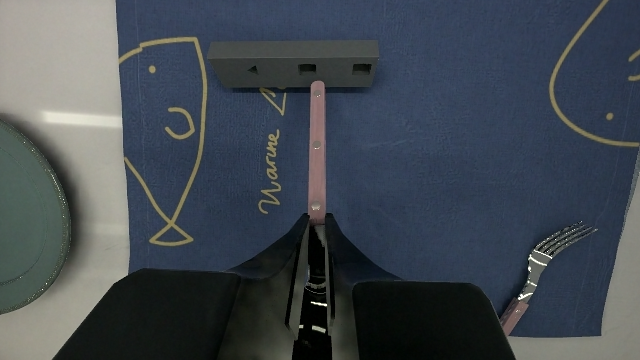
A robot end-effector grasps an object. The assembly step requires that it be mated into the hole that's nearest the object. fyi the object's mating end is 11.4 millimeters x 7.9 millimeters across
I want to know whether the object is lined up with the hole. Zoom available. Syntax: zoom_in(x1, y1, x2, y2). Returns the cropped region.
zoom_in(290, 10, 390, 110)
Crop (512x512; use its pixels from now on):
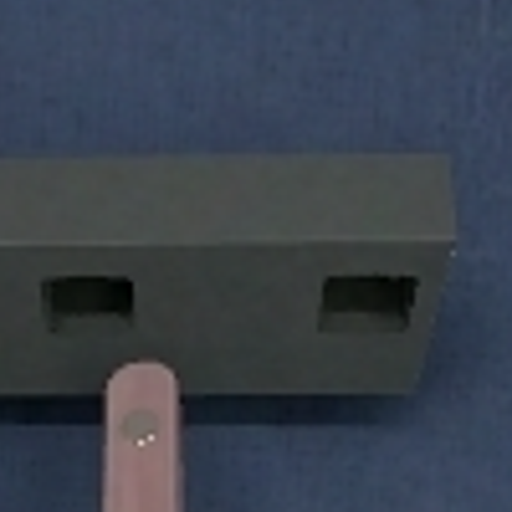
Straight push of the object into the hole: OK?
No. Twist the object 6° clockwise, as seen from its rear end. Move the object 9.7 mm left. Then guide it straight in.
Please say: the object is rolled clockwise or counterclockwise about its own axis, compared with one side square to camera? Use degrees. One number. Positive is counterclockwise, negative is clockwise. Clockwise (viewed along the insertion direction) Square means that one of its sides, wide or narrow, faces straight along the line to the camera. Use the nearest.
8
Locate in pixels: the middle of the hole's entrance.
(88, 307)
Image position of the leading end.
(144, 376)
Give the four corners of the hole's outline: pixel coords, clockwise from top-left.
(38, 277), (133, 276), (136, 336), (47, 336)
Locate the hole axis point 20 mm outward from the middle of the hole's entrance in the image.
(84, 401)
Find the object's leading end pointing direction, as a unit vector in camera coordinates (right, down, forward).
[0.01, -0.95, 0.31]
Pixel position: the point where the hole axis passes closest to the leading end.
(85, 374)
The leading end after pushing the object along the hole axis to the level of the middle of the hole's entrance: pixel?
(146, 310)
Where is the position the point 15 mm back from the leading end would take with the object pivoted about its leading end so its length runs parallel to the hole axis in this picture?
(142, 450)
